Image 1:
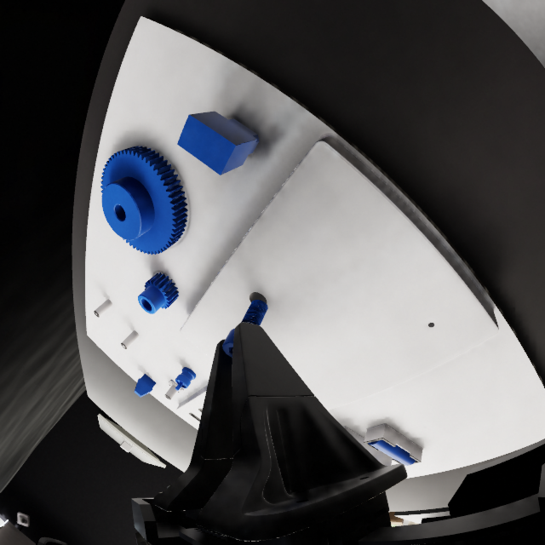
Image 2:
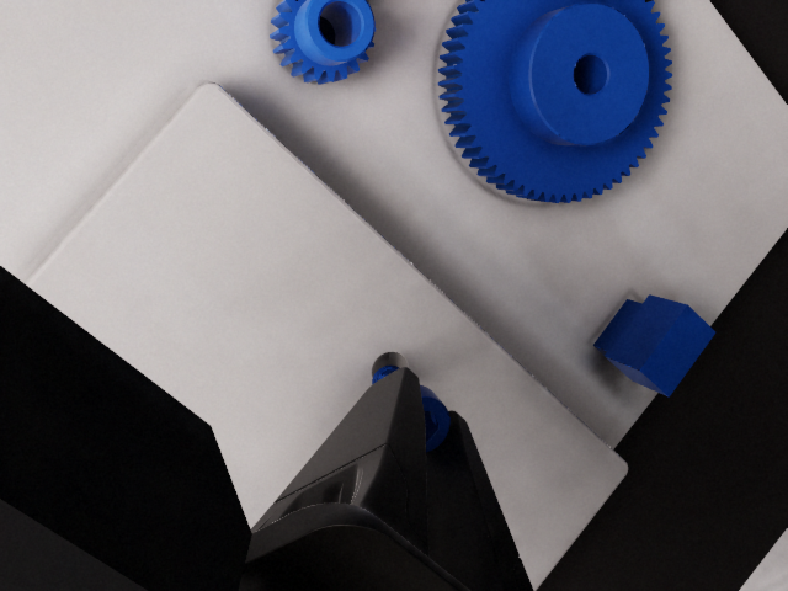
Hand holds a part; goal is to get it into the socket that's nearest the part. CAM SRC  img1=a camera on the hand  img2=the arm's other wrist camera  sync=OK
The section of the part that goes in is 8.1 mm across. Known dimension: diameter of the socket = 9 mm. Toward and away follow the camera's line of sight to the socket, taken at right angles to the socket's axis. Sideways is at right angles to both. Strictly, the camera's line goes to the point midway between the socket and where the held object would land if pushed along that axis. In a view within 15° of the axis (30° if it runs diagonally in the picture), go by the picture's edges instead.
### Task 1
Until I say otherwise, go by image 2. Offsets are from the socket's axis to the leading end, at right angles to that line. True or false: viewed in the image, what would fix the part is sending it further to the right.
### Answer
True
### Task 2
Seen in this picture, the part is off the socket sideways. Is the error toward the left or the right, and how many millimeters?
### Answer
Toward the left, 1.2 mm
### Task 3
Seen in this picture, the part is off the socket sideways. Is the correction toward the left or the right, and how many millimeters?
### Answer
Toward the right, 1.2 mm
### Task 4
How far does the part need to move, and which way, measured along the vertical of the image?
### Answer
1.8 mm toward the top
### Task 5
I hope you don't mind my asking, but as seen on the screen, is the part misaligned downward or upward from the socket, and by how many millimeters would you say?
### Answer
Downward, 1.8 mm
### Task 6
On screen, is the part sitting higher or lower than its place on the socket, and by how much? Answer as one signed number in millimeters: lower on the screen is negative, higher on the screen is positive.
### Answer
-1.8 mm
